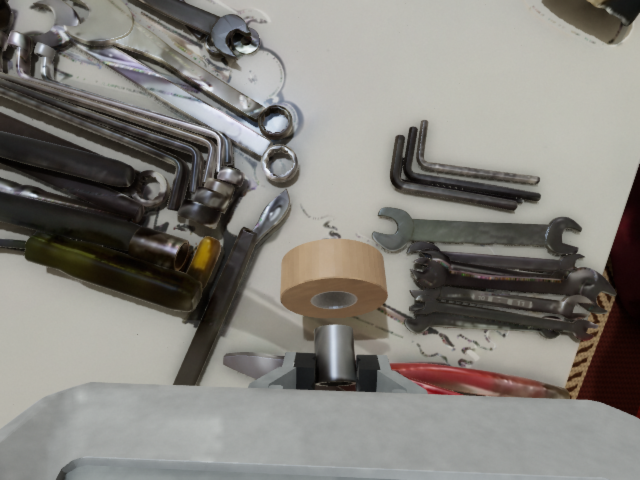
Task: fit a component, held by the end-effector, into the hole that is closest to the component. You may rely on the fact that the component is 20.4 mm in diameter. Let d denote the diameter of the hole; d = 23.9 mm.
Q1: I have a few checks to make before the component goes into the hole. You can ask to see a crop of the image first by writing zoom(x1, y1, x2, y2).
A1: zoom(230, 260, 400, 430)
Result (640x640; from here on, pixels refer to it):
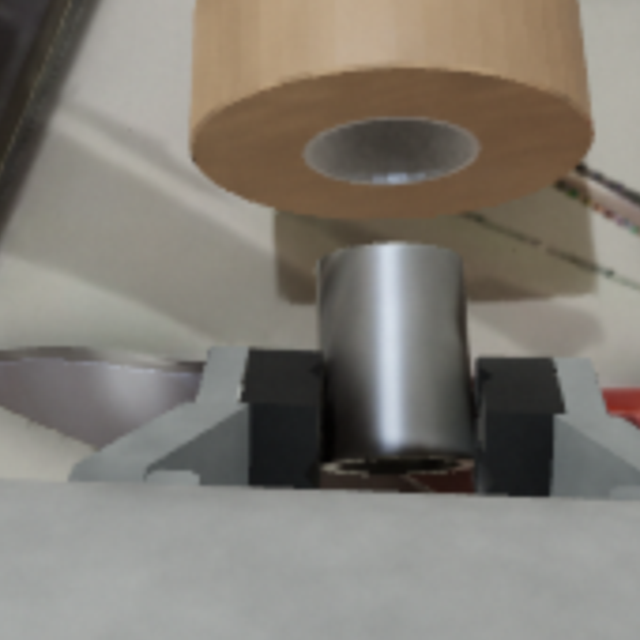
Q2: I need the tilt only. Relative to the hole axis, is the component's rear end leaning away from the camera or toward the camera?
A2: Away
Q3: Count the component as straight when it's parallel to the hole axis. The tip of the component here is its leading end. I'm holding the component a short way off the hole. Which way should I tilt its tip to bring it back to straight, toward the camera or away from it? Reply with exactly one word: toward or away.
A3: away
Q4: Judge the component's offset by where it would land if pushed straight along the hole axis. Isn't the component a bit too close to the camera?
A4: Yes
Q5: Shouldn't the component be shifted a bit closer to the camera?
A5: No
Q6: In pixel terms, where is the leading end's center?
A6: [389, 259]
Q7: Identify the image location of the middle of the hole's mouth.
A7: [391, 152]
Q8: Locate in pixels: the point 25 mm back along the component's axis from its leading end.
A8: [398, 454]
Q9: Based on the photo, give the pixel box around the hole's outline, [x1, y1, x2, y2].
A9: [310, 119, 473, 182]
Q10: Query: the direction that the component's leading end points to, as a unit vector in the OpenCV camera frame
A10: [-0.03, -0.90, 0.43]
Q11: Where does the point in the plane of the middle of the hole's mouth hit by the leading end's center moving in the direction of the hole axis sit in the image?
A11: [384, 142]
